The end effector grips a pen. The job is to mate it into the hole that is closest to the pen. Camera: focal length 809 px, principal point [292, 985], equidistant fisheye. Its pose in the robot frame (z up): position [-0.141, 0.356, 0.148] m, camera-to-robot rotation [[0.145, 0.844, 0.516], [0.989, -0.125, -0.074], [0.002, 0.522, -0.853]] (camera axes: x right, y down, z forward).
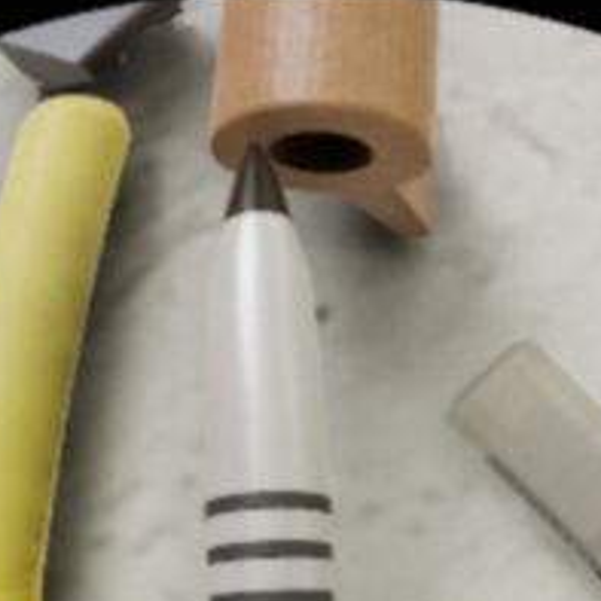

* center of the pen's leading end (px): [254, 143]
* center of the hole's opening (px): [320, 153]
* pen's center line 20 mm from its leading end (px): [260, 324]
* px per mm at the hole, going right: 10.9
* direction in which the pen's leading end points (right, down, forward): [-0.03, -0.90, -0.43]
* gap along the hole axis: 1.6 mm
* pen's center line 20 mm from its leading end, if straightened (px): [240, 331]
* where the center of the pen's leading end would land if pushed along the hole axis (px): [255, 129]

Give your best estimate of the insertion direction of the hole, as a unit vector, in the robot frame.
[-0.98, 0.20, 0.00]

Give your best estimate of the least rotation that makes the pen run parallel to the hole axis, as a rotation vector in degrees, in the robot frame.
[1, 6, -5]

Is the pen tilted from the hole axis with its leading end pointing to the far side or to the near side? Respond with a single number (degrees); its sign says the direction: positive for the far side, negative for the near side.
6

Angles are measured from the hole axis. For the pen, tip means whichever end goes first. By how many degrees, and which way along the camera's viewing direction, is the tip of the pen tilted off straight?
6° away from the camera

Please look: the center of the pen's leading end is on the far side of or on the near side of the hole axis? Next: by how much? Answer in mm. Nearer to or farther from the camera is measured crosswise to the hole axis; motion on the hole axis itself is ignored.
near side, 4.6 mm

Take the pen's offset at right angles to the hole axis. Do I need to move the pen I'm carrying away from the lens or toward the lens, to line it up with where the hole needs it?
I need to move it away from the lens.

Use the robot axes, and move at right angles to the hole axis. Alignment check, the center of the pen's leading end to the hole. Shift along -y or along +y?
+y

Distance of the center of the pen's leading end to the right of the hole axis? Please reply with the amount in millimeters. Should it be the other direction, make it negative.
-5.9

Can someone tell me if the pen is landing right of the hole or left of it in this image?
It's landing left of it.

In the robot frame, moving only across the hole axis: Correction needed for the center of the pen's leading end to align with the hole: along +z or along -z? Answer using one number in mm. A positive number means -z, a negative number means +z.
4.8

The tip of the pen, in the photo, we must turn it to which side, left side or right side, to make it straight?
right

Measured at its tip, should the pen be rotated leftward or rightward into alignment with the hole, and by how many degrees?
Rightward, 5°

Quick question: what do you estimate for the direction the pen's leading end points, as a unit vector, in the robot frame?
[-0.99, 0.11, -0.10]
